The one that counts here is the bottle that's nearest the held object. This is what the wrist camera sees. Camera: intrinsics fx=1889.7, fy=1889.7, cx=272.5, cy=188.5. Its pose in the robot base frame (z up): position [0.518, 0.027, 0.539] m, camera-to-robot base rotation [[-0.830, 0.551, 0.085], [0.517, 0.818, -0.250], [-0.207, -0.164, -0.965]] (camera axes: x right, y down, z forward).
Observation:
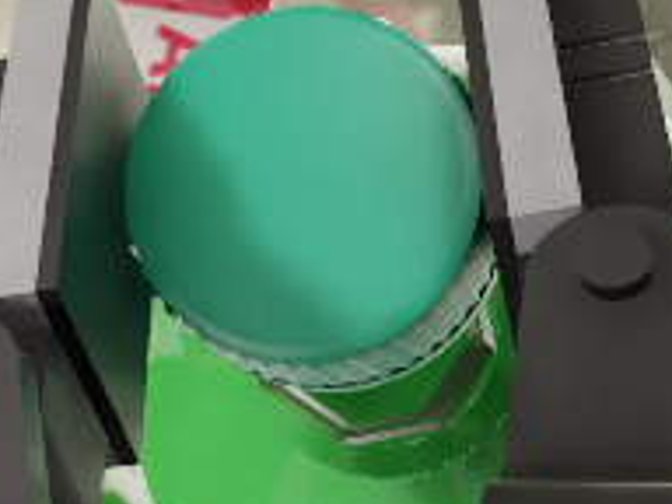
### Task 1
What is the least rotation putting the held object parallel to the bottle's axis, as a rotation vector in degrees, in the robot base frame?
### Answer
[-1, 1, 0]
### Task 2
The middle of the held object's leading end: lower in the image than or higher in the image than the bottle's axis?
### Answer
higher
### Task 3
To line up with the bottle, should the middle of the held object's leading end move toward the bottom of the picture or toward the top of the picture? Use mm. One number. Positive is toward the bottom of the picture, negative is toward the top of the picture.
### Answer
6
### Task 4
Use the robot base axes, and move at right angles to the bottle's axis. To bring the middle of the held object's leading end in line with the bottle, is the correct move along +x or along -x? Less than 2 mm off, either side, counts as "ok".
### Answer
+x
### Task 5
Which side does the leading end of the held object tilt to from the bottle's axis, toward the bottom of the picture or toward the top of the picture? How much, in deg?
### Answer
down, 2°
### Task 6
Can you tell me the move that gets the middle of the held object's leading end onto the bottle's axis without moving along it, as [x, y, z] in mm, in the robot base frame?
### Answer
[5.3, 3.7, 0.0]
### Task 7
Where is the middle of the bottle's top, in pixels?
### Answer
(361,317)
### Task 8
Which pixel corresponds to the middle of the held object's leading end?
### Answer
(333,216)
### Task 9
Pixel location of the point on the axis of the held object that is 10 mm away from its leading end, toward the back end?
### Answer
(313,194)
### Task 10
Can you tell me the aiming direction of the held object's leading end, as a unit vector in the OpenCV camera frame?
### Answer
[0.20, 0.20, 0.96]
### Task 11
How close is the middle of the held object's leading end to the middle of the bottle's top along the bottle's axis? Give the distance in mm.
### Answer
Hard to tell from nearly end-on: about 21 to 42 mm. A look from the side would help.
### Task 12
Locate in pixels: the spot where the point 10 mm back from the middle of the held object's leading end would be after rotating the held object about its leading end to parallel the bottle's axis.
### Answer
(312,198)
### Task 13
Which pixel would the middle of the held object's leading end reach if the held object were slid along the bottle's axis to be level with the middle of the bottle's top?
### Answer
(385,260)
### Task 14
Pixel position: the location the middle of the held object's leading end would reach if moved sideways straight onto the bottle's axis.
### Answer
(305,283)
